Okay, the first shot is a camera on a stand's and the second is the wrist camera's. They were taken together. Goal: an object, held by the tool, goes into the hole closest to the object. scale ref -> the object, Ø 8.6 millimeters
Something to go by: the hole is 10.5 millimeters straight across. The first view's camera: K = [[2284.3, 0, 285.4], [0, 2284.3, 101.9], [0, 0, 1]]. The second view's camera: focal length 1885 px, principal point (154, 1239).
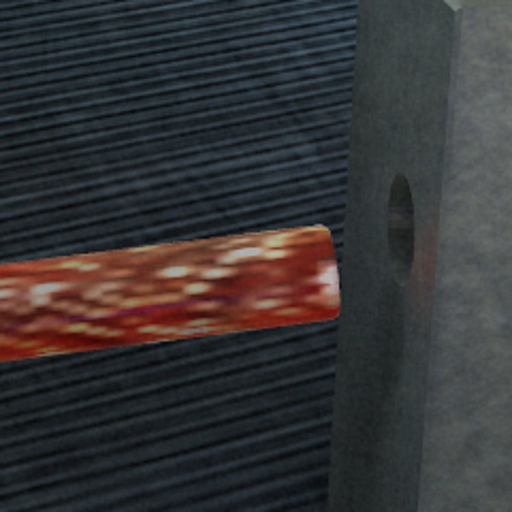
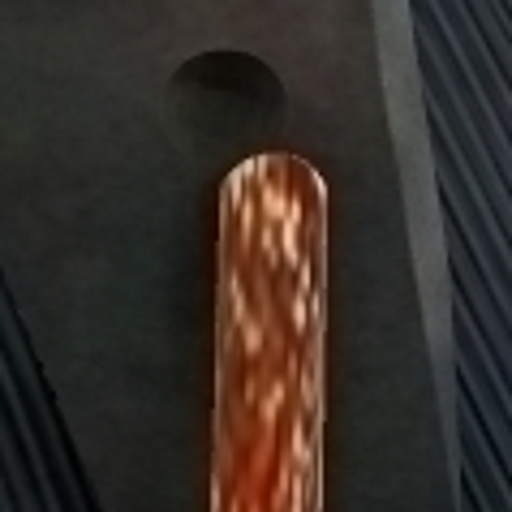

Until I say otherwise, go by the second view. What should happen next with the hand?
Swing the object's back end 8.0° nearer to the camera, pivoting on its leading end. Move the object 4.0 mm to the left and 1.8 mm nearer to the camera. Then slide it straight in.
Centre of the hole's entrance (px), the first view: (400, 229)
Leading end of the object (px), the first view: (332, 271)
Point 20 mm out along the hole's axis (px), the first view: (185, 232)
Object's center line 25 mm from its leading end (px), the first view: (55, 306)
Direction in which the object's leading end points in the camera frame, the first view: [0.99, -0.12, 0.10]
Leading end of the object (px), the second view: (273, 191)
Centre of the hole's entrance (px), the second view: (223, 109)
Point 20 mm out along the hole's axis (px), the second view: (222, 297)
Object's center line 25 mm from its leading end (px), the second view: (267, 465)
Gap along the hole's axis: 7.0 mm
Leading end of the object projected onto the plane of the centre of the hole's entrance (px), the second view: (272, 128)
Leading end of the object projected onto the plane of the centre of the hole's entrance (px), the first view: (407, 270)
